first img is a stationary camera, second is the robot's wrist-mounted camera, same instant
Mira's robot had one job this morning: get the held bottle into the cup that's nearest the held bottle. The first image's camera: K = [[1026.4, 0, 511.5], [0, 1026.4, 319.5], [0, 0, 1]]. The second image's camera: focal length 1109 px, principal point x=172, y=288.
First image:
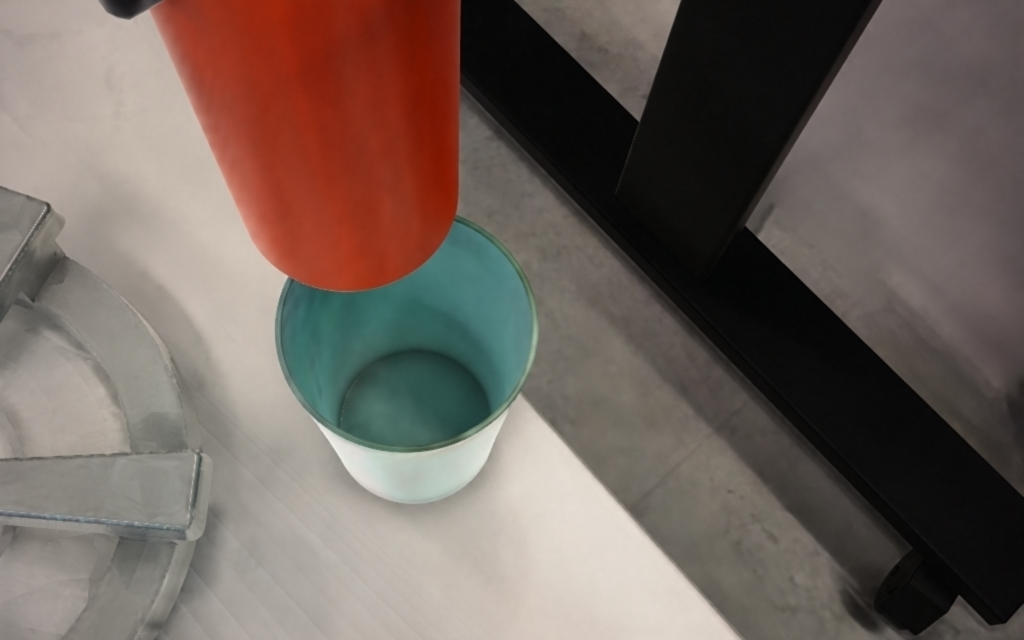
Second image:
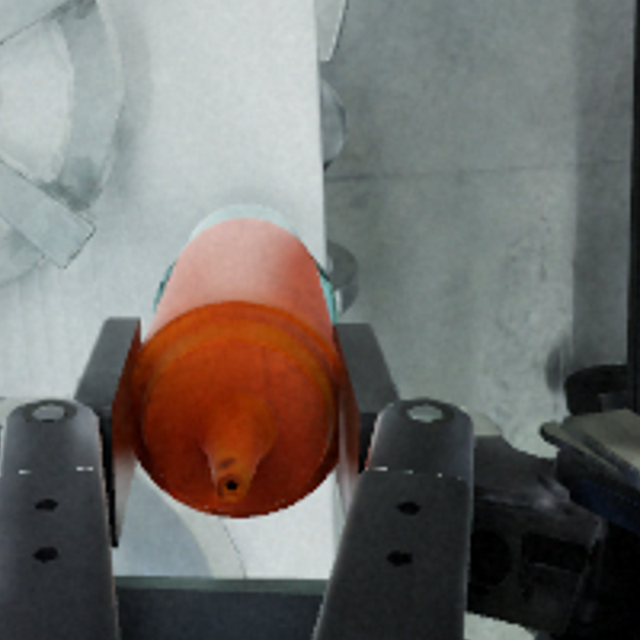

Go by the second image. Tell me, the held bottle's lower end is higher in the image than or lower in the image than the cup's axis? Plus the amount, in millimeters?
14 mm higher
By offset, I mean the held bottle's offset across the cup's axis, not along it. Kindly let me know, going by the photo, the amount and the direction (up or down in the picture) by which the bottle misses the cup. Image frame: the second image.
Up, 14 mm
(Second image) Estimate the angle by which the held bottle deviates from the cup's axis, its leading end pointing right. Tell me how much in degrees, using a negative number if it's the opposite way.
1.0
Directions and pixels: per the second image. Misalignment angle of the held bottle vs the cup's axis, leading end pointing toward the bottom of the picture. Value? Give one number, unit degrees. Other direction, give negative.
0.5
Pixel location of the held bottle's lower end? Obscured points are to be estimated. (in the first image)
x=351, y=195
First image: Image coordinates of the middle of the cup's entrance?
x=407, y=323
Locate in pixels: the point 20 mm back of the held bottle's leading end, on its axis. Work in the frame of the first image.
x=337, y=127
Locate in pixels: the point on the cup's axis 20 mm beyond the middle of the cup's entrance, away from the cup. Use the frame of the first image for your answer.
x=404, y=278
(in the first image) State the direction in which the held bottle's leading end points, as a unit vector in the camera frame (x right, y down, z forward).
[-0.05, 0.36, 0.93]
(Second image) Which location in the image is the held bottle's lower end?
x=245, y=291
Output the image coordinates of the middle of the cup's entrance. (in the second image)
x=244, y=321
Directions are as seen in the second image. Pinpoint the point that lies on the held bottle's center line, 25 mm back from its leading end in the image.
x=243, y=318
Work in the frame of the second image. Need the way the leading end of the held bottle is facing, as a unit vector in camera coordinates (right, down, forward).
[0.08, -0.22, 0.97]
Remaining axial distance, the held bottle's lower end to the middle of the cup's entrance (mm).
27 mm
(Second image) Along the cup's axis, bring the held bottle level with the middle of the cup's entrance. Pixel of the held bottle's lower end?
x=245, y=266
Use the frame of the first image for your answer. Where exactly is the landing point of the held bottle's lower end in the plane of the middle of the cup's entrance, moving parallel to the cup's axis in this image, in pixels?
x=362, y=265
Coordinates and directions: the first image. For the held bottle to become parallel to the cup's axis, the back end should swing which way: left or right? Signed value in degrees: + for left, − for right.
-1.2
